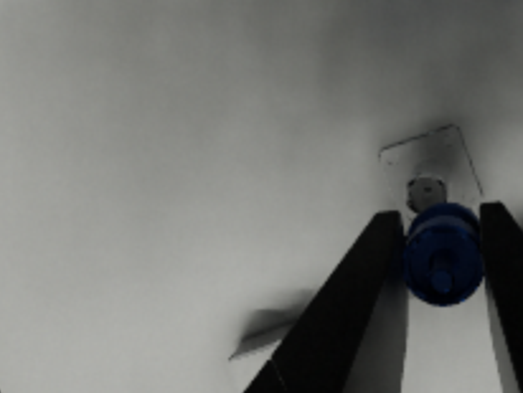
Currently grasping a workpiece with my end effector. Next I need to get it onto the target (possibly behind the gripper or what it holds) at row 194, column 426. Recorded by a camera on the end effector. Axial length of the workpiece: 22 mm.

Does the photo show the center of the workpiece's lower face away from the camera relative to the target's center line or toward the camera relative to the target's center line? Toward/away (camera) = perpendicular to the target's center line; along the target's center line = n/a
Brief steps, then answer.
Leading end at (446, 240), target at (426, 194)
Gap along the axis ≈ 0.8 mm
Pushed straight on, it lands at (446, 239)
Its miss has a component of 40.5 px away from the camera
Scale that way ≈ 5.3 px/mm
Offset = 40.5 / 5.3 = 7.6 mm
=> away
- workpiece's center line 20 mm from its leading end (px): (442, 276)
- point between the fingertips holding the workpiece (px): (436, 229)
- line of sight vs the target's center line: 14 degrees
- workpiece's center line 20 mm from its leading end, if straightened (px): (441, 280)
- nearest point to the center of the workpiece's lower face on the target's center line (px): (425, 195)
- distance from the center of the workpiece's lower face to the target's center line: 9.3 mm
